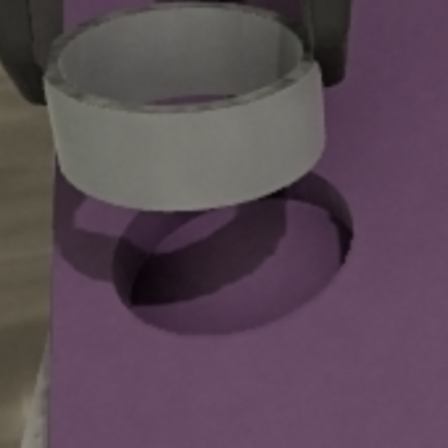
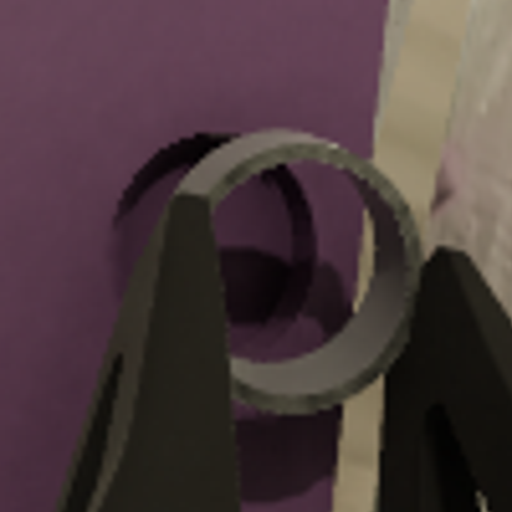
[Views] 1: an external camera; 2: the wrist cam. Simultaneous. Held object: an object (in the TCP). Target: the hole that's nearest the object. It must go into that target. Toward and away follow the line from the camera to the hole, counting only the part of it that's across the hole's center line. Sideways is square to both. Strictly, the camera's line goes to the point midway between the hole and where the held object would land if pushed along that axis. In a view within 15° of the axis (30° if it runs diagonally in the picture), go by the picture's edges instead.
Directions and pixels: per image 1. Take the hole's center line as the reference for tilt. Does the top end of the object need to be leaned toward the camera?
Yes

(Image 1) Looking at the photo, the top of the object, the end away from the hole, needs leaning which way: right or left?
left

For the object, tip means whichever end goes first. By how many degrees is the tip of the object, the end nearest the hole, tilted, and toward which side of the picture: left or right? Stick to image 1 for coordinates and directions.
11° to the left
